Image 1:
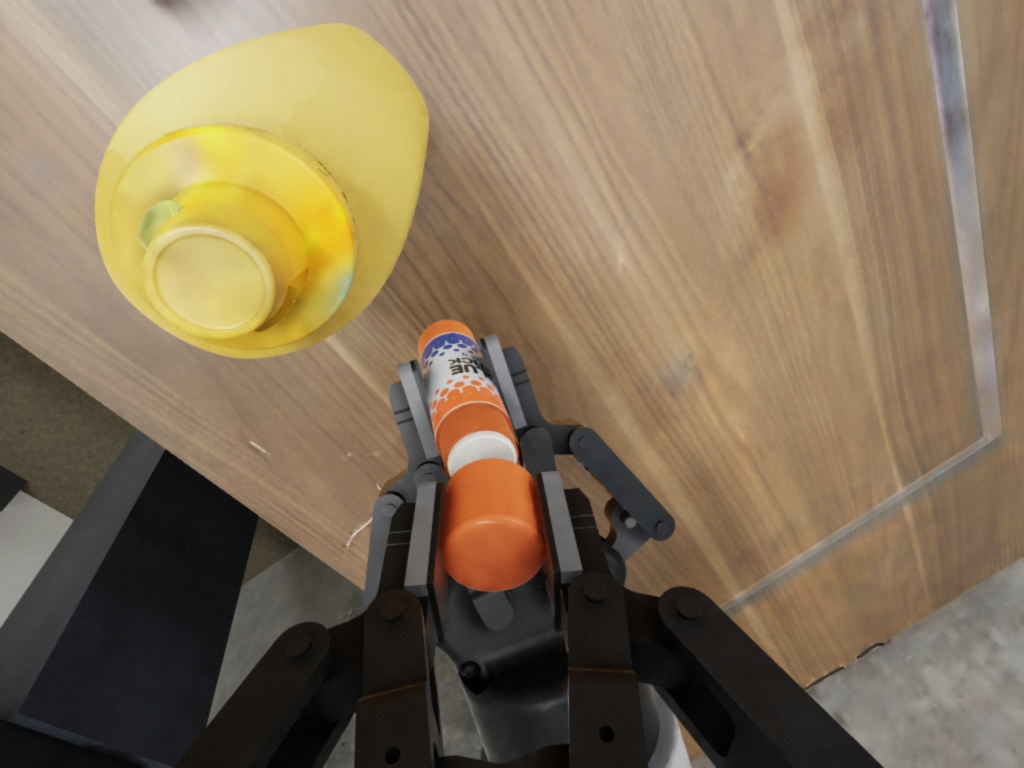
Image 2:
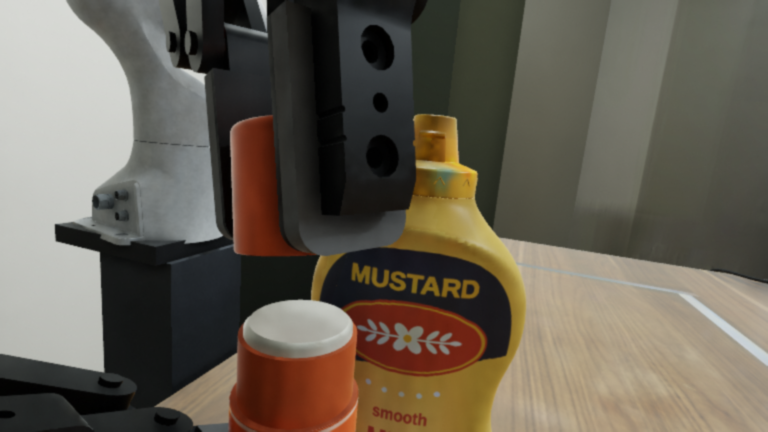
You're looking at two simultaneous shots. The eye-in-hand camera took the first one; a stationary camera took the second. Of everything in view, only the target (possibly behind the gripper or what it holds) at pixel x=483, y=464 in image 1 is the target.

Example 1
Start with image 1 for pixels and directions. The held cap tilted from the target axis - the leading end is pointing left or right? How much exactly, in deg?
right, 10 degrees
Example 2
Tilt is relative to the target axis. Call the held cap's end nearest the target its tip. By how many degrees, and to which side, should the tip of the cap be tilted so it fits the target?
10° to the left
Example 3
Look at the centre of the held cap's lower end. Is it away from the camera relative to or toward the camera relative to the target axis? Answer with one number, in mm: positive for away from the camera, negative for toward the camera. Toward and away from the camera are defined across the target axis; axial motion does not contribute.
-0.6
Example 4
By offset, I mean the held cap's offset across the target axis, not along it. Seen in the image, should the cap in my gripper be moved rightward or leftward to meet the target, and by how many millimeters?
Rightward, 0.7 mm
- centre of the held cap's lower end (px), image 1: [491, 494]
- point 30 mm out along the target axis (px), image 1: [505, 529]
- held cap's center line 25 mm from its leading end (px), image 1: [494, 559]
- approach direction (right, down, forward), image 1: [-0.24, -0.46, 0.85]
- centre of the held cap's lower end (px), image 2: [304, 247]
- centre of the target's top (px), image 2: [300, 318]
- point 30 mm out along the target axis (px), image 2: [308, 178]
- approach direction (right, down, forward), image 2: [-0.09, 0.98, 0.17]
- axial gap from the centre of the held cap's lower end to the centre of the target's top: 15.5 mm
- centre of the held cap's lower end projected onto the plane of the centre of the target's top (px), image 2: [300, 316]
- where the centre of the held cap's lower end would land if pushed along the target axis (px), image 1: [481, 464]
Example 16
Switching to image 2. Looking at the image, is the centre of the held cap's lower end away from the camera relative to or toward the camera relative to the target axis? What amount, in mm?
away, 0.9 mm
